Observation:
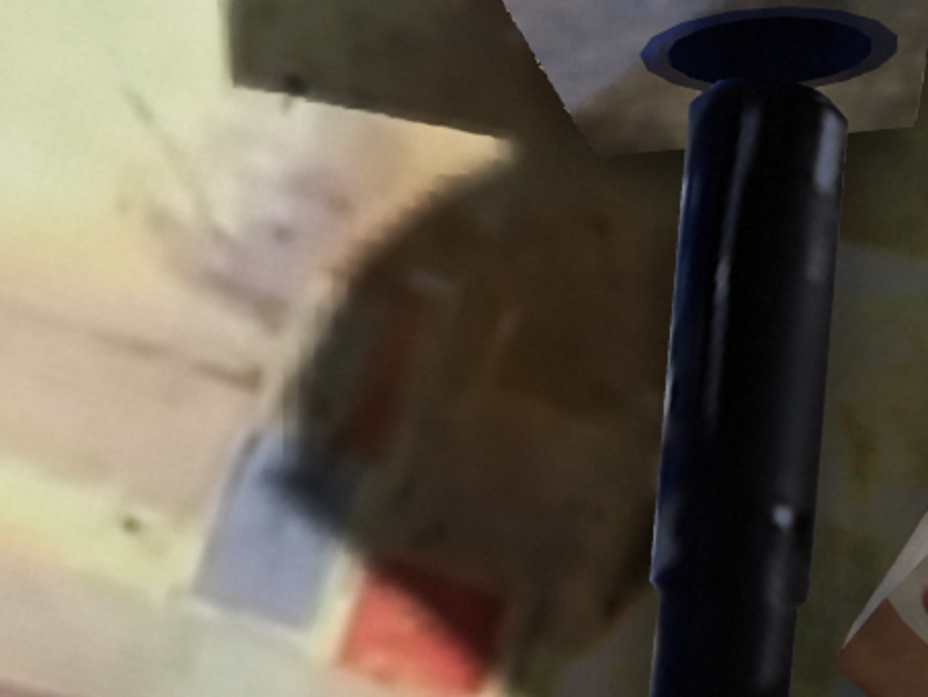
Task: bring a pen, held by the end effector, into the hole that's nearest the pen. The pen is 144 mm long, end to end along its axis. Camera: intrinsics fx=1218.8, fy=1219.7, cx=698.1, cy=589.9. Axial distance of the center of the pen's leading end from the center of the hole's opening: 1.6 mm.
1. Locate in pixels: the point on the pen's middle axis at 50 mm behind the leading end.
(723, 582)
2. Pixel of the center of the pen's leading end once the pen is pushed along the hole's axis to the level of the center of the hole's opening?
(768, 80)
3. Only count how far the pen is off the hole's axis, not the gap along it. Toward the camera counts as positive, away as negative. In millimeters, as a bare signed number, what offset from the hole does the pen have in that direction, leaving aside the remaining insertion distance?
-6
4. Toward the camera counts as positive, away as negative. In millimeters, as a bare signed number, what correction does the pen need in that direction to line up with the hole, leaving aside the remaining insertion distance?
6
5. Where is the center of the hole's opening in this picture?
(769, 53)
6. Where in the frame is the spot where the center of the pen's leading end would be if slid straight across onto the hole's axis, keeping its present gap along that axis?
(770, 69)
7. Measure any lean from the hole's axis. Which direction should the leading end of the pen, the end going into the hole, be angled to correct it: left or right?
left
